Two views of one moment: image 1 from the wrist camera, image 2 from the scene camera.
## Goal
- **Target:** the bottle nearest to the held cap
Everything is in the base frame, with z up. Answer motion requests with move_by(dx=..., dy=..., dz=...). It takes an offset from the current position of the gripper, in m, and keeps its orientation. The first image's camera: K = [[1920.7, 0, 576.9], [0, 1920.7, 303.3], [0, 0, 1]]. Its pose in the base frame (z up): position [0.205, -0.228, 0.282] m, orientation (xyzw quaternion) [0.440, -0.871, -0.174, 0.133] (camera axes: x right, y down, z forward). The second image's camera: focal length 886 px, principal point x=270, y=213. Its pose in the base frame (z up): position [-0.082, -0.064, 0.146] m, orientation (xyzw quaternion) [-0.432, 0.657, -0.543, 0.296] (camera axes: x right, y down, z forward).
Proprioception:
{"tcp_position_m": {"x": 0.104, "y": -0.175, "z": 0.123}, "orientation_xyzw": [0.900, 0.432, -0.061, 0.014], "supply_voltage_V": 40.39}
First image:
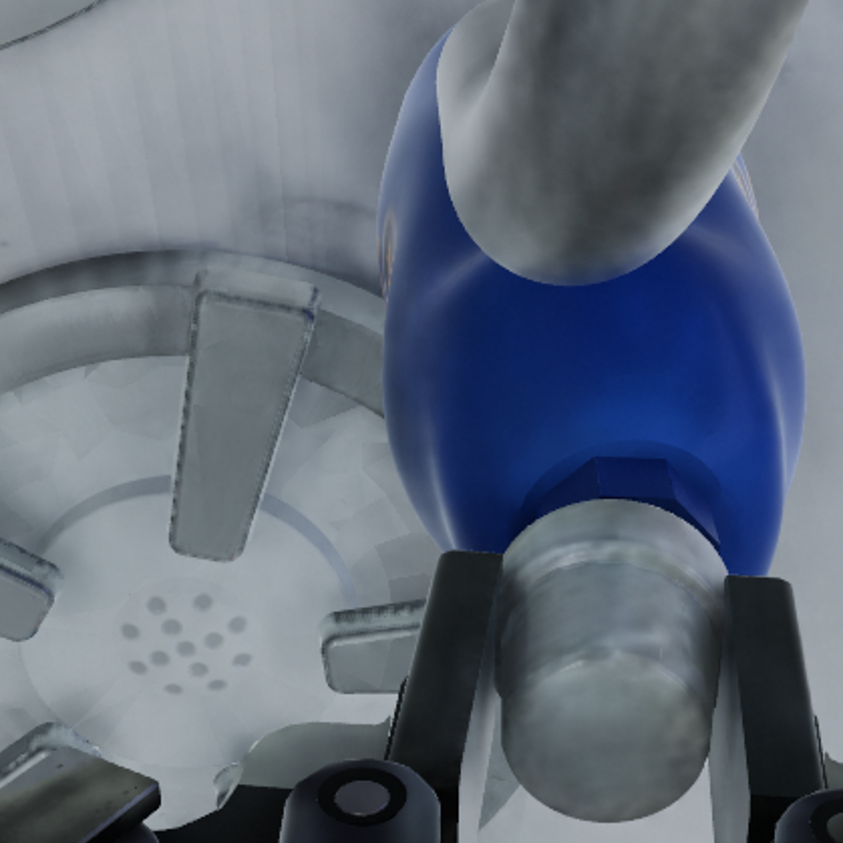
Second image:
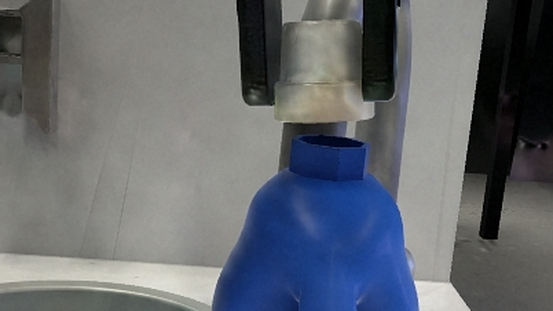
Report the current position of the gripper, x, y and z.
{"x": 0.104, "y": -0.175, "z": 0.123}
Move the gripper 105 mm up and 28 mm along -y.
move_by(dx=0.000, dy=-0.028, dz=0.105)
